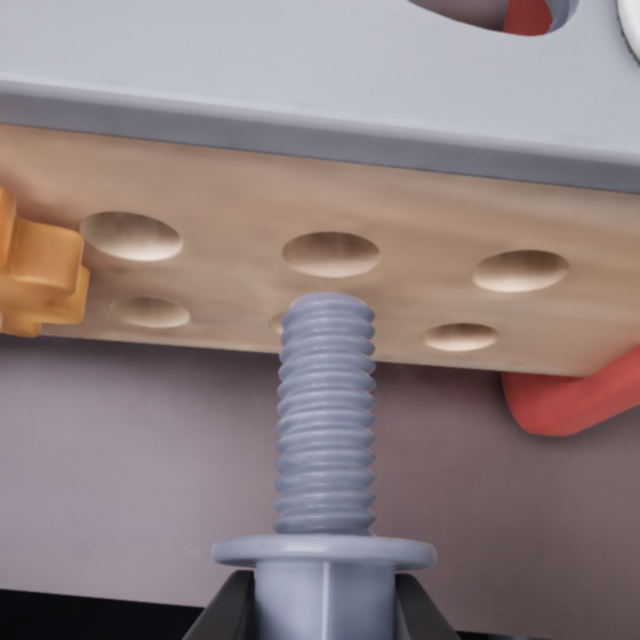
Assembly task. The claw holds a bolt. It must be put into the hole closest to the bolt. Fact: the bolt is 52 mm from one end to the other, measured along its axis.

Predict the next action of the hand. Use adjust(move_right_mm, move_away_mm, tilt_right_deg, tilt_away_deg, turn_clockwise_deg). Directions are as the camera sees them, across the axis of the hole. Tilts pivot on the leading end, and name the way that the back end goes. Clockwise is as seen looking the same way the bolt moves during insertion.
adjust(-0.2, 1.7, -1, 0, 0)
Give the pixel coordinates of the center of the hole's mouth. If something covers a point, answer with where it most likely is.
[331, 255]
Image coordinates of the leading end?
[330, 306]
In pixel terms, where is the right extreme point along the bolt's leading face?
[373, 307]
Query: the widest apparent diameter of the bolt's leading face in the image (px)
84 px
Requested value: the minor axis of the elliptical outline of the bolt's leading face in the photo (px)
34 px
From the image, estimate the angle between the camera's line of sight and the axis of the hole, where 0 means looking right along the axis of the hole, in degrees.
62°
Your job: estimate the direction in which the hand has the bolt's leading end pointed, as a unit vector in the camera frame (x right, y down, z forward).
[0.02, -0.92, 0.38]
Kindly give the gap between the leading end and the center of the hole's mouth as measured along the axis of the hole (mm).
10.7 mm
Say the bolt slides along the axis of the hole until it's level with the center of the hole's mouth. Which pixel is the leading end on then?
[332, 251]
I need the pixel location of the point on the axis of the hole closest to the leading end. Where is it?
[329, 310]
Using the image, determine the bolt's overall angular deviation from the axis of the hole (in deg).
1°
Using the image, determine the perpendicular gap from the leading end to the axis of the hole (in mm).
1.7 mm
